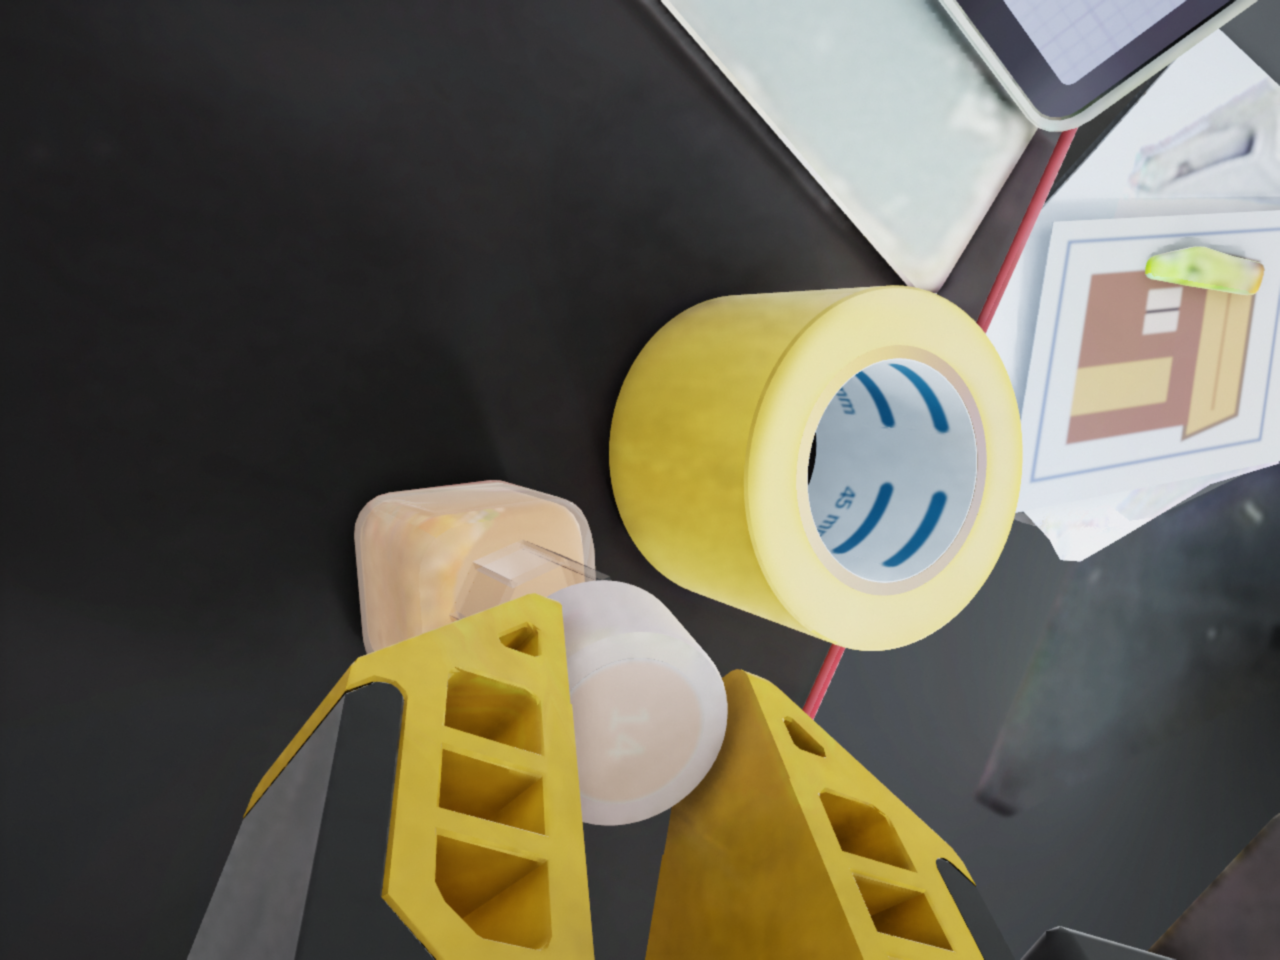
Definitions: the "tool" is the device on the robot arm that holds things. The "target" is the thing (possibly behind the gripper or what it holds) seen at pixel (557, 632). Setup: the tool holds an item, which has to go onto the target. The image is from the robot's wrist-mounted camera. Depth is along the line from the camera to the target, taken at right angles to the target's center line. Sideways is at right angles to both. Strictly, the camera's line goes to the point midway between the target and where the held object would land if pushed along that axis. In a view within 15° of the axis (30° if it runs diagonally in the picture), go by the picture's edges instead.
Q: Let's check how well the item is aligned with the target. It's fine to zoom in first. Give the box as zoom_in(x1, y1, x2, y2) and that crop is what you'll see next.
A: zoom_in(400, 480, 710, 790)
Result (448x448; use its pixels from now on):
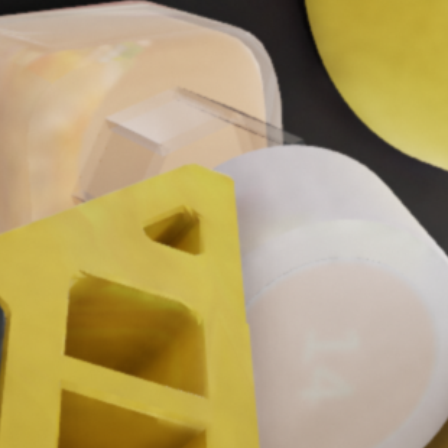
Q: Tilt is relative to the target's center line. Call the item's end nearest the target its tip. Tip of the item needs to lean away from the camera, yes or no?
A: No
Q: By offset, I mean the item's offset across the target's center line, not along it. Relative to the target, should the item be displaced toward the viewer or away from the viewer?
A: Toward the viewer
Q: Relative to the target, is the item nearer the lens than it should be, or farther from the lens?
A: Farther
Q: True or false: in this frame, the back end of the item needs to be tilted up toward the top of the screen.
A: True
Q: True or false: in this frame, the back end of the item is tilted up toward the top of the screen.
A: False
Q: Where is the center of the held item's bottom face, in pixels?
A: [278, 276]
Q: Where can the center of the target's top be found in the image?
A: [227, 220]
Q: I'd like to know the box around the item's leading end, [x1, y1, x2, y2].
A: [139, 143, 411, 404]
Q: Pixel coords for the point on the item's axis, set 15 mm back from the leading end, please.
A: [320, 346]
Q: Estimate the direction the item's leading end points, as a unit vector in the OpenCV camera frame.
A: [-0.30, -0.26, 0.92]
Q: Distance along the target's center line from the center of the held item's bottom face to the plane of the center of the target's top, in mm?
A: 7 mm
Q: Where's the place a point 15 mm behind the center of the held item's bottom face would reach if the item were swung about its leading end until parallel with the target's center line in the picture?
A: [354, 320]
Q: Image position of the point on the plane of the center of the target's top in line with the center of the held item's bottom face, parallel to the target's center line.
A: [249, 259]
